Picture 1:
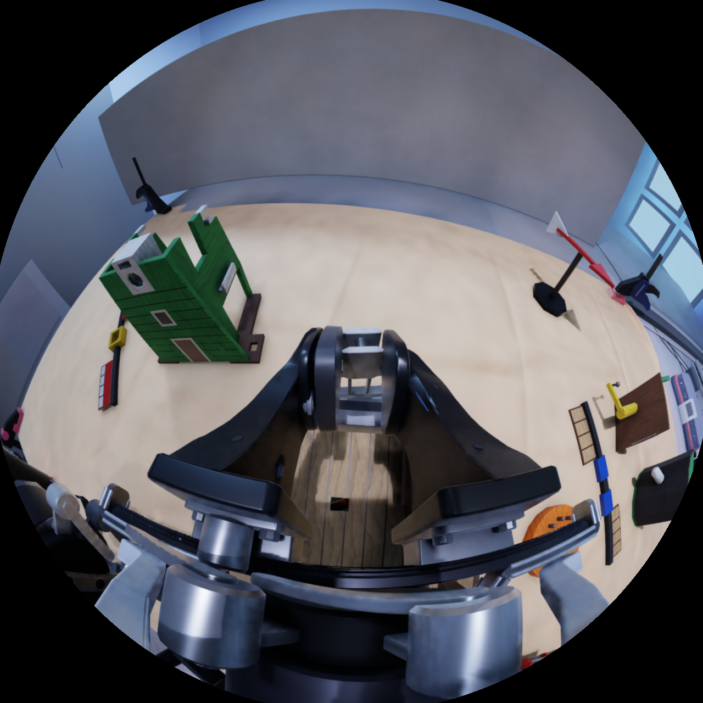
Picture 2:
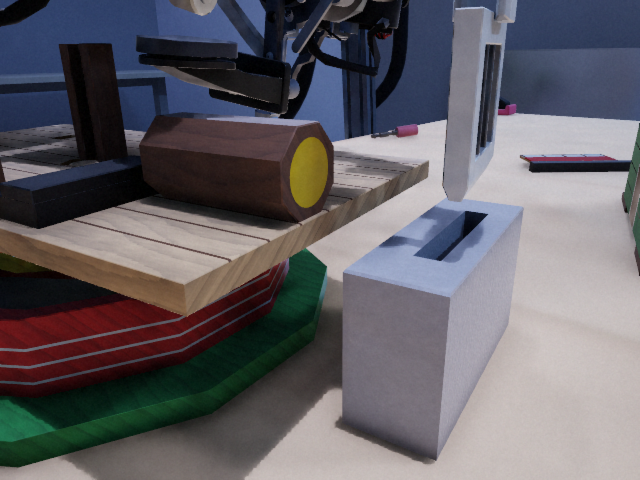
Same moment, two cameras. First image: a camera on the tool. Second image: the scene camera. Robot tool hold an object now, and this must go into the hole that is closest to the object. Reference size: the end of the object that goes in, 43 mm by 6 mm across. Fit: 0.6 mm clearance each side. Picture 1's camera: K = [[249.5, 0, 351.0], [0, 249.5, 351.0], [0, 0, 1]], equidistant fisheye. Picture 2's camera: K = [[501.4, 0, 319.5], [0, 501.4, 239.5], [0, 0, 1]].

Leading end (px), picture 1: (357, 395)
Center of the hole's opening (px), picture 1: (359, 405)
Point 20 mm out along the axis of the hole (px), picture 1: (361, 395)
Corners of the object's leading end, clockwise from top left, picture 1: (327, 393), (388, 391), (388, 397), (327, 399)
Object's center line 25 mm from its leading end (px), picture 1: (359, 379)
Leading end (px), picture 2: (469, 182)
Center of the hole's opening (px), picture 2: (454, 232)
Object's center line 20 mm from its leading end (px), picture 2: (476, 107)
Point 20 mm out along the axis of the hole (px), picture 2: (461, 161)
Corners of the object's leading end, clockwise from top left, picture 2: (474, 167), (488, 168), (463, 203), (445, 201)
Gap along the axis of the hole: 14 mm
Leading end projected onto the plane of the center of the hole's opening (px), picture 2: (465, 231)
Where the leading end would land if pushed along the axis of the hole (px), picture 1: (357, 402)

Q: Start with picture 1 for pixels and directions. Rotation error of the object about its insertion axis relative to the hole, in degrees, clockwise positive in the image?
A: -6

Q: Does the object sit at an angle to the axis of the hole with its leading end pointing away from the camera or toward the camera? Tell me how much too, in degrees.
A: 0 degrees

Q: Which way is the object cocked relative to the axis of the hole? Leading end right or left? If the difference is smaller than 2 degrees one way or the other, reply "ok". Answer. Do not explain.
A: ok

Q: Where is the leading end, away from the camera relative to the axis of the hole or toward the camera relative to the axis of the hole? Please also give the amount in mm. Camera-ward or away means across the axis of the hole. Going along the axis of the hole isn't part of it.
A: Away, 2 mm

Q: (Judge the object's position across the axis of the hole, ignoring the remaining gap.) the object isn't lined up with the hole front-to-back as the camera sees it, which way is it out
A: back, away from the camera

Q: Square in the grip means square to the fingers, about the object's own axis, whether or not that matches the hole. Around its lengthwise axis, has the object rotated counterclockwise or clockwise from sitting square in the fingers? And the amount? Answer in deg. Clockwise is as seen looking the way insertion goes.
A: Counterclockwise, 5 degrees

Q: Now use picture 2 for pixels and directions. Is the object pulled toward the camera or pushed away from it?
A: pushed

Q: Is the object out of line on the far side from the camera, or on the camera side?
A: On the far side from the camera, 1 mm.
